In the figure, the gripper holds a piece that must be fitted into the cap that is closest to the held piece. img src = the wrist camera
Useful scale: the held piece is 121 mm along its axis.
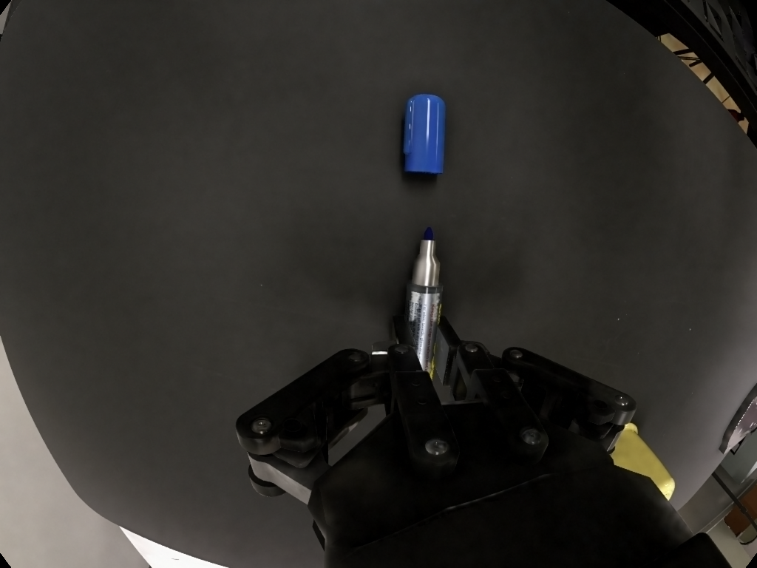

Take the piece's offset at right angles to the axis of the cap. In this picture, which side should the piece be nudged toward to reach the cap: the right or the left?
It should be nudged toward the left.
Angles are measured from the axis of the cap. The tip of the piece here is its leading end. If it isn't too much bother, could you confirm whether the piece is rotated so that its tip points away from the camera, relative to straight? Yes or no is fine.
Yes
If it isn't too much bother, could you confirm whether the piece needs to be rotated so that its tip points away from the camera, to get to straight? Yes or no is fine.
No
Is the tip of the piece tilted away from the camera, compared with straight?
Yes
